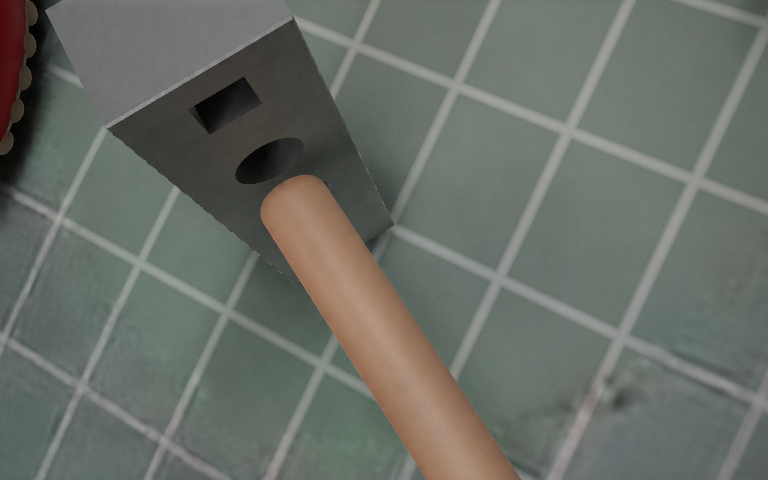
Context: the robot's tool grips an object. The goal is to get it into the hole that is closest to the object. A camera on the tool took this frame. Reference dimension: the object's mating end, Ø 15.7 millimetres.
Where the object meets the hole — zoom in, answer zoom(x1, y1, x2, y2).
zoom(60, 60, 430, 430)
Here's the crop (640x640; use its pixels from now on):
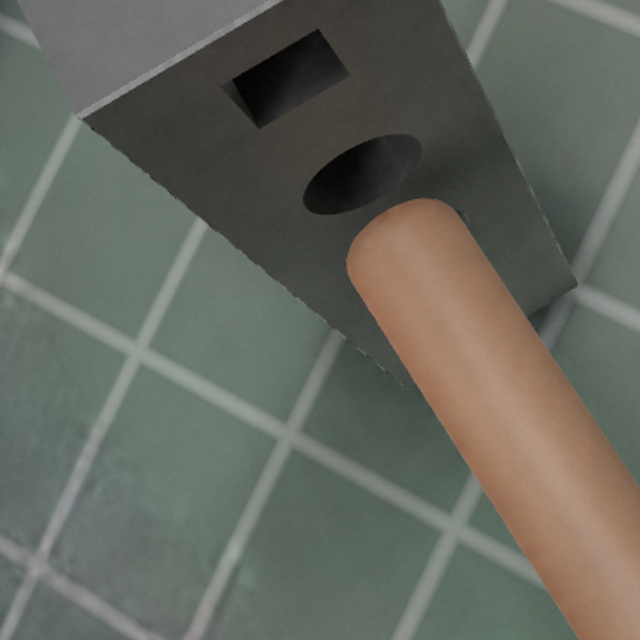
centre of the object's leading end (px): (390, 225)
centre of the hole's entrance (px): (363, 175)
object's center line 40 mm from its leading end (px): (561, 489)
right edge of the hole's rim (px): (420, 143)
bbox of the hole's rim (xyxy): [303, 134, 421, 215]
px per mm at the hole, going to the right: 8.1
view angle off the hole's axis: 65°
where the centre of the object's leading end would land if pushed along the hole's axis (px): (369, 188)
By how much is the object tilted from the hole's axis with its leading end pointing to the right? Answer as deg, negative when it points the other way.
-3
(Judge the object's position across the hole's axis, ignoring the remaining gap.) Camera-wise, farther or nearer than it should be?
Farther
